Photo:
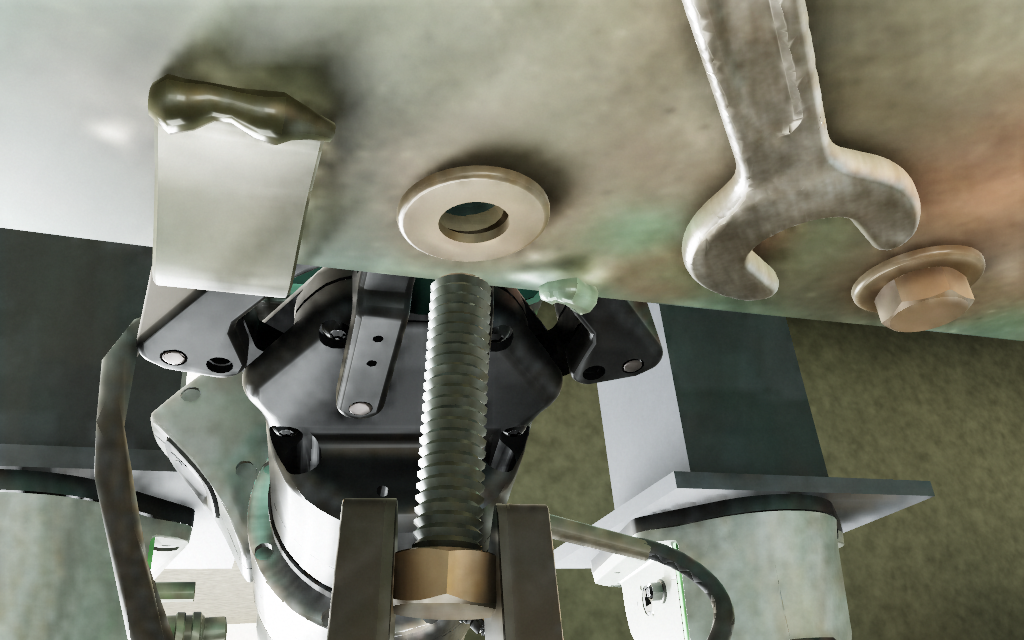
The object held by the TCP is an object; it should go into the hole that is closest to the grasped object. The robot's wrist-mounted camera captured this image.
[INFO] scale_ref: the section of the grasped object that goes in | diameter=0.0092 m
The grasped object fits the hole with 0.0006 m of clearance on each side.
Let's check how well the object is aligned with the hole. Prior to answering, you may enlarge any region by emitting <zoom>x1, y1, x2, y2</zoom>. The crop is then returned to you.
<zoom>240, 130, 630, 520</zoom>
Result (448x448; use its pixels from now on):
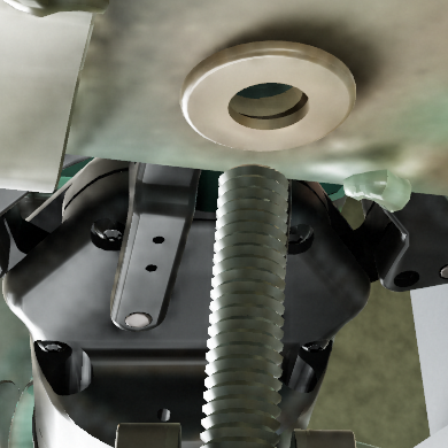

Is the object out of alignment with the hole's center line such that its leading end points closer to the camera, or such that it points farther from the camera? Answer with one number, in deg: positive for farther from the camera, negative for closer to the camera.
-1

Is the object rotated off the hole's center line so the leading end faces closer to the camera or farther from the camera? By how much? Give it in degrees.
1 degree closer

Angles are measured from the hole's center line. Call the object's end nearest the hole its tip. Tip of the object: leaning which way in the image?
Right

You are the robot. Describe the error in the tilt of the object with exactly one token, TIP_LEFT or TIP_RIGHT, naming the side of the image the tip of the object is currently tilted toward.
TIP_RIGHT

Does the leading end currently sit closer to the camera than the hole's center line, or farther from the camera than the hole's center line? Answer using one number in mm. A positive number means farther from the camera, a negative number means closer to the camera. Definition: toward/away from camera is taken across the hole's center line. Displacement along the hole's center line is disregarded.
-1

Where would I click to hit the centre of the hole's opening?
[269, 106]

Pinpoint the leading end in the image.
[254, 178]

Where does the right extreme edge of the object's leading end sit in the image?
[289, 179]

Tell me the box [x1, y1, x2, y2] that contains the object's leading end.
[219, 160, 289, 195]

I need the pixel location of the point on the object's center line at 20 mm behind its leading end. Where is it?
[246, 322]

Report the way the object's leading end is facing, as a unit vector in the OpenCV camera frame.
[0.02, -0.89, 0.46]

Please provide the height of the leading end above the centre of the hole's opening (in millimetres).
11

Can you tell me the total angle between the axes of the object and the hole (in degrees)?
6
